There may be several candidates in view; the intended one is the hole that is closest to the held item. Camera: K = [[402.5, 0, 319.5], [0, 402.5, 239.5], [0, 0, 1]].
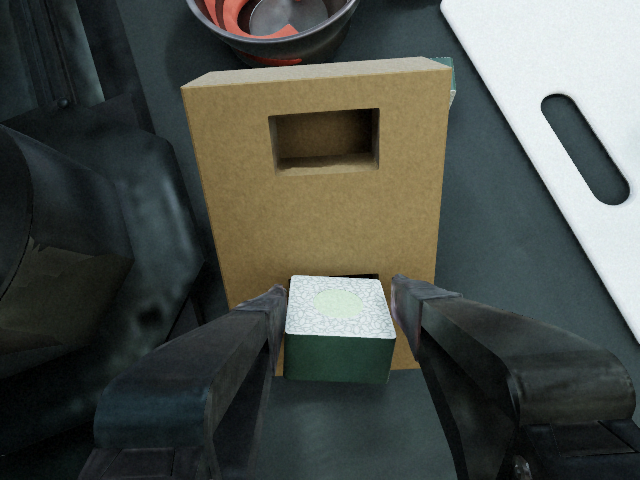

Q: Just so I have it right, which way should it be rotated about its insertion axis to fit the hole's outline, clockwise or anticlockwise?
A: Anticlockwise

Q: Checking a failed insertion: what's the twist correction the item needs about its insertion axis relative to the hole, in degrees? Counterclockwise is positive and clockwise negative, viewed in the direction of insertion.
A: 8°

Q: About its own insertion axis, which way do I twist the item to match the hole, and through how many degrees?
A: Counterclockwise, through 8 degrees.

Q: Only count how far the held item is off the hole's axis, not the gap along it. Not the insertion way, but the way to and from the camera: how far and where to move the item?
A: 2 mm farther from the camera

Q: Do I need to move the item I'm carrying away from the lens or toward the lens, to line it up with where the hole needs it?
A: I need to move it away from the lens.

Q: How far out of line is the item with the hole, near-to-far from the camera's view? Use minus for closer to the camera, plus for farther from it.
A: -2 mm

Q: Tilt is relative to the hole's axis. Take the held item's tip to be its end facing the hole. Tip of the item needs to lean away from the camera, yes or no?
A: No

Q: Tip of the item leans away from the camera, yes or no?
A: Yes

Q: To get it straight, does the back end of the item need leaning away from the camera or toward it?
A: Away from the camera

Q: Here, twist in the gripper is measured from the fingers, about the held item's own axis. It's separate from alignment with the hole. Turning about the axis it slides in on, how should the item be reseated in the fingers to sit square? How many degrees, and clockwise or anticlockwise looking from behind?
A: 7 degrees anticlockwise

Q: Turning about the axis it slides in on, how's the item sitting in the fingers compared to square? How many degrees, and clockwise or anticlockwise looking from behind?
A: 7 degrees clockwise

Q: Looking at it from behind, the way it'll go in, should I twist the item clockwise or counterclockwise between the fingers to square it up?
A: counterclockwise
